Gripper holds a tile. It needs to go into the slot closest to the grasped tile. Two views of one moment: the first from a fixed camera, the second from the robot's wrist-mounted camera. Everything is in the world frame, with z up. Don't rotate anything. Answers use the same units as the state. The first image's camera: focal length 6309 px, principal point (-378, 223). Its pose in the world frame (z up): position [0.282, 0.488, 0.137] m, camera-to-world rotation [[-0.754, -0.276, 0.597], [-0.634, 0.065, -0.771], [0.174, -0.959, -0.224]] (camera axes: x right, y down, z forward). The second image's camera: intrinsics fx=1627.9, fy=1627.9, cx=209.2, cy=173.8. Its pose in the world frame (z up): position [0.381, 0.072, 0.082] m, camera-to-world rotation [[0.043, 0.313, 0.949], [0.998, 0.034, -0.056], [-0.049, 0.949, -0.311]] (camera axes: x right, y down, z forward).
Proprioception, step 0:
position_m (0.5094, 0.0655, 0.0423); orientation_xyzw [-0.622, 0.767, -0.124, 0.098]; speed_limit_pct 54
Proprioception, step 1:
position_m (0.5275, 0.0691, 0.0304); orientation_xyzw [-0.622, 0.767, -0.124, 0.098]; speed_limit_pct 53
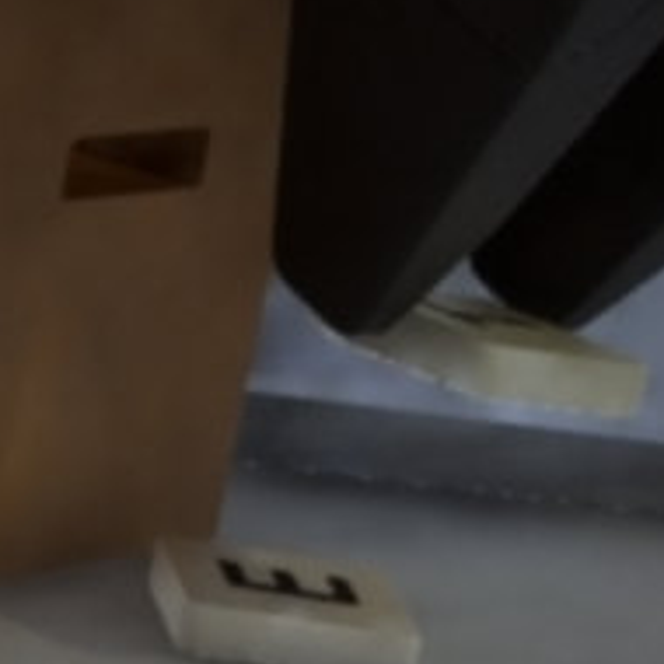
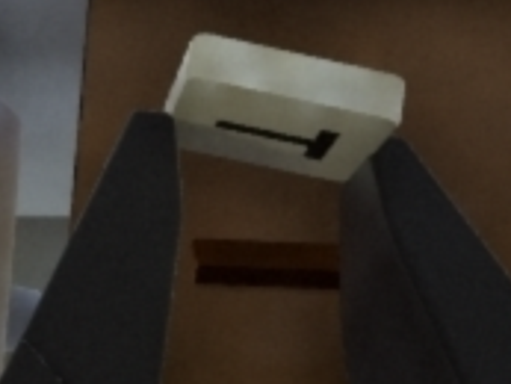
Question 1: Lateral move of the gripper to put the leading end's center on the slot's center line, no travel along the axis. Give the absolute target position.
(0.5275, 0.0714, 0.0357)
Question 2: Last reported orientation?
[-0.622, 0.767, -0.124, 0.098]
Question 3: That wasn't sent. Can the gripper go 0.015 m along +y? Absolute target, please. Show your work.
Now at (0.5275, 0.0691, 0.0304)
Move by (0.0000, 0.0150, 0.0000)
x: 0.5275 + 0.0000 = 0.5275
y: 0.0691 + 0.0150 = 0.0841
z: 0.0304 + 0.0000 = 0.0304
So: (0.5275, 0.0841, 0.0304)
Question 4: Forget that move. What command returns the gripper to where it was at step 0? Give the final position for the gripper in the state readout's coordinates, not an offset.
(0.5094, 0.0655, 0.0423)
